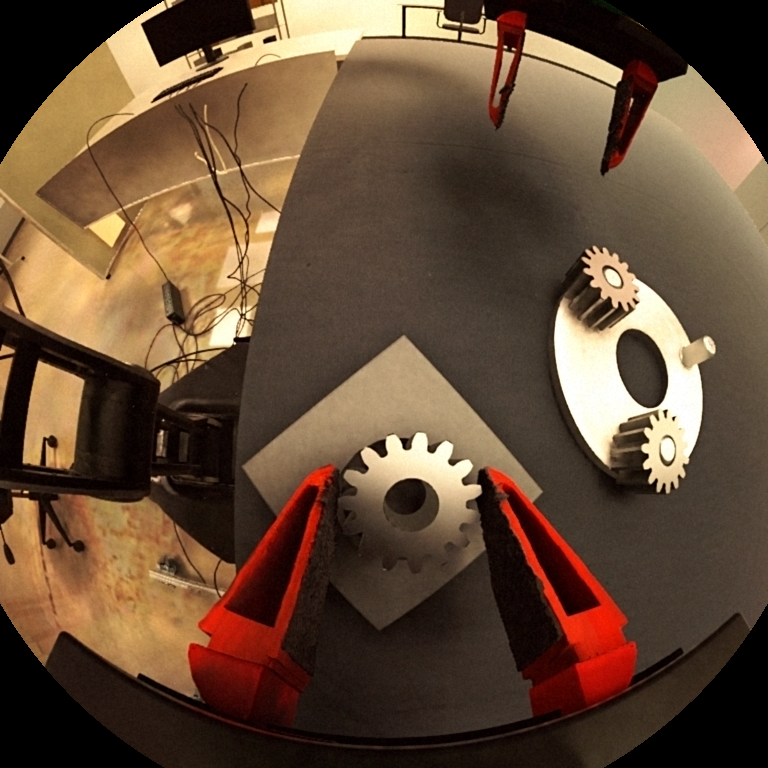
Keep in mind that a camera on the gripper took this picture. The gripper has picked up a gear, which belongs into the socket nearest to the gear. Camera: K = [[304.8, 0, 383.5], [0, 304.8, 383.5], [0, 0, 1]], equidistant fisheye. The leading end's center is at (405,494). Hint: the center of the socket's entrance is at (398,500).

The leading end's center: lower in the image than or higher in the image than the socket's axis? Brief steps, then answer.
Leading end at (405,494), socket at (398,500)
Gap along the axis ≈ 1.9 mm
Pushed straight in, it lands at (404,493)
Its miss has a component of 6.4 px toward the top of the picture
Scale that way ≈ 2.65 px/mm
Offset = 6.4 / 2.65 = 2.4 mm
Answer: Higher

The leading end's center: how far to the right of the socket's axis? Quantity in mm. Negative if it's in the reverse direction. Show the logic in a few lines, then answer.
Leading end at (405,494), socket at (398,500)
Gap along the axis ≈ 1.9 mm
Pushed straight in, it lands at (404,493)
Its miss has a component of 6.8 px to the right
Scale that way ≈ 2.72 px/mm
Offset = 6.8 / 2.72 = 2.5 mm
Answer: +2.5

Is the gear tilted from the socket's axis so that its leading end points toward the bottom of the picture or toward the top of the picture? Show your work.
Leading end at (405,494)
20 mm back along its center line: (409,502)
If it were straight, that would be at (408,500)
The difference has a component of 2.1 px toward the bottom of the picture
At about 3.26 px/mm, that's 2.1 / 3.26 = 0.6 mm
Its rear end leans asin(0.6 / 20) = 2° that way, so its leading end points toward the top of the picture
Answer: Up
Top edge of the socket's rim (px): (397,437)
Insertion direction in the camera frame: [0.02, 0.27, 0.96]
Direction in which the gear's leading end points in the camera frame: [0.00, 0.24, 0.97]
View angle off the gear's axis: 8 degrees
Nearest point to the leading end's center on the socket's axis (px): (398,500)
